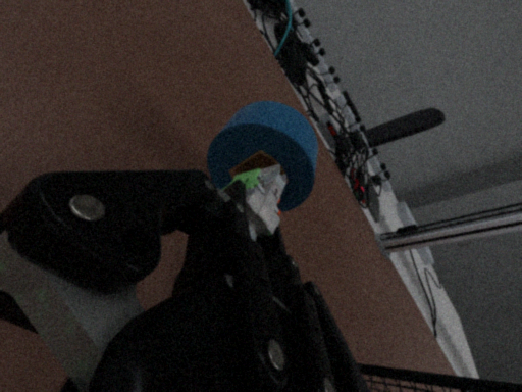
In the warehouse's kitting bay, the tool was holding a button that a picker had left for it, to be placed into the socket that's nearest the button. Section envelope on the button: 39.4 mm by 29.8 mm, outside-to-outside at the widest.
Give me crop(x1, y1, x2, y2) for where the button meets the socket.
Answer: crop(200, 110, 340, 250)
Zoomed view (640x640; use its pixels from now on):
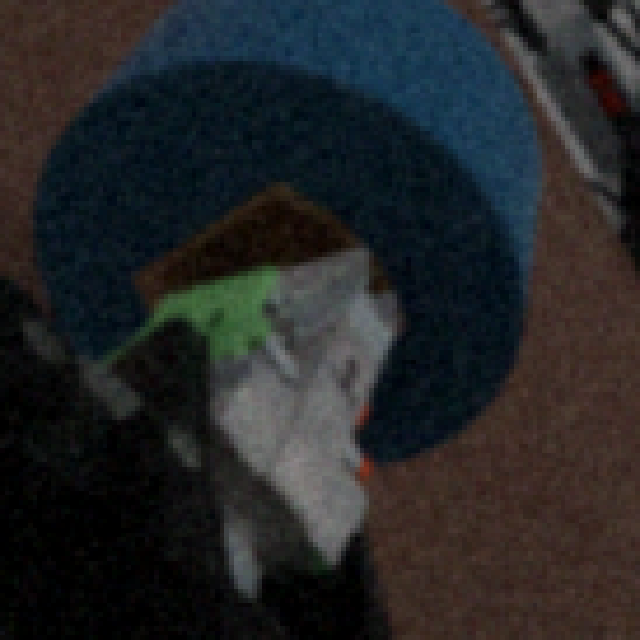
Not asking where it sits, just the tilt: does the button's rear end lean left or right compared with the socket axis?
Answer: left
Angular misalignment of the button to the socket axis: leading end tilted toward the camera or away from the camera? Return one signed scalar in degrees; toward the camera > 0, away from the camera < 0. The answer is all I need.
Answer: 6
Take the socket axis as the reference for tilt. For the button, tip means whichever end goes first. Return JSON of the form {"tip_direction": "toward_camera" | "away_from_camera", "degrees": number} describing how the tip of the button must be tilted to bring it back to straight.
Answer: {"tip_direction": "away_from_camera", "degrees": 6}
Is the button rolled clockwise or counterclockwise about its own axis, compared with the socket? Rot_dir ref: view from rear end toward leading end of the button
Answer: clockwise
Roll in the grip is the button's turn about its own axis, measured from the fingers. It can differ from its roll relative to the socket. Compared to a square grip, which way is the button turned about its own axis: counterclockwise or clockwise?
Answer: clockwise
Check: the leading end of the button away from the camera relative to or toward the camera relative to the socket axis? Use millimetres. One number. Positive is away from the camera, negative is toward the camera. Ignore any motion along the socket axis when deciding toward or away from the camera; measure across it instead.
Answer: -13
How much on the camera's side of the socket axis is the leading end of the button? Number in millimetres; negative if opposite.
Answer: 13
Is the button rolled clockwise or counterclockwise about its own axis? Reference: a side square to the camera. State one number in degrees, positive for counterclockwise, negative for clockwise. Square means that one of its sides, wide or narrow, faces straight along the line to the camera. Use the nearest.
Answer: -36
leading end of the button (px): [301, 291]
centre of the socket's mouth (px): [266, 302]
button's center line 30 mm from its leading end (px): [231, 418]
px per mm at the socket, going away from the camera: 4.1
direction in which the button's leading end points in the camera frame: [0.36, -0.70, 0.61]
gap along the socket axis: 9 mm
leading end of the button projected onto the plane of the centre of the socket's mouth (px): [312, 262]
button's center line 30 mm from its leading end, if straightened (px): [253, 413]
